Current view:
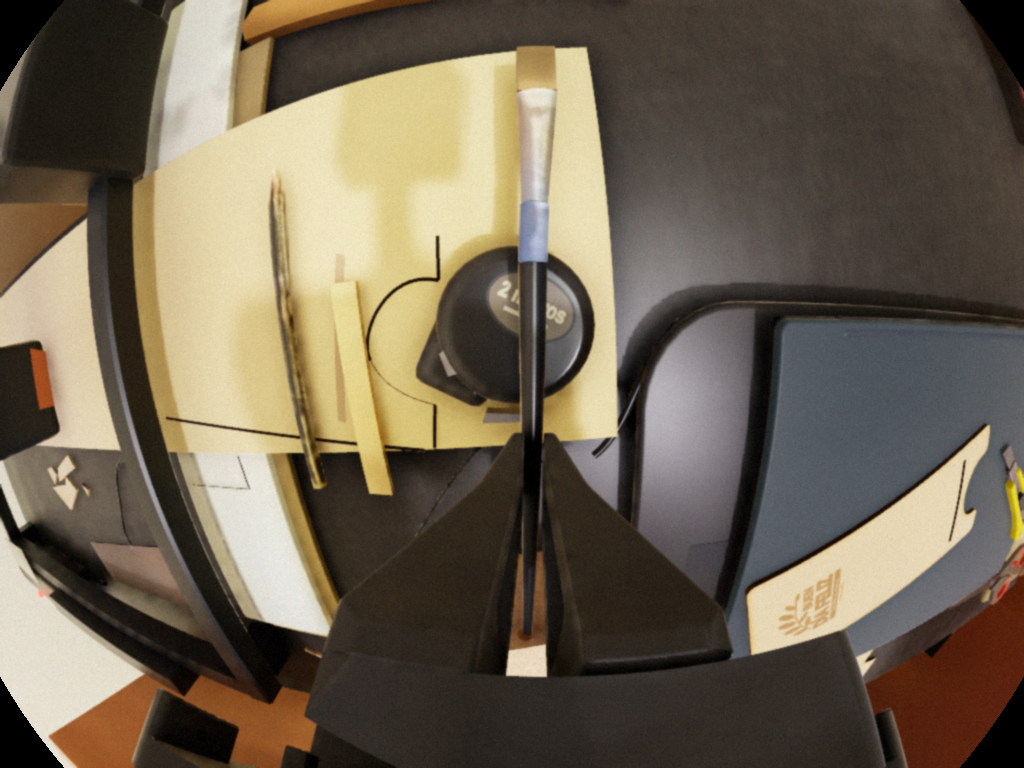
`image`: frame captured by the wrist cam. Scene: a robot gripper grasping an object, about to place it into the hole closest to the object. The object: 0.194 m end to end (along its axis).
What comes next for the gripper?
Swing the object's tail end 2 degrees to the near side, pivoting on its leading end. Then guide it straight in.

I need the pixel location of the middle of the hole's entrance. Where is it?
[525, 634]

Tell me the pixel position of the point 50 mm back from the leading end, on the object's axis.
[531, 523]

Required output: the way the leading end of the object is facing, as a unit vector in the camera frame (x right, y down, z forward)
[-0.01, 0.98, 0.21]

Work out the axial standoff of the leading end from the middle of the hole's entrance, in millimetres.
1.2 mm

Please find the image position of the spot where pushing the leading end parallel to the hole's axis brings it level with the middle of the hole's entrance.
[527, 634]
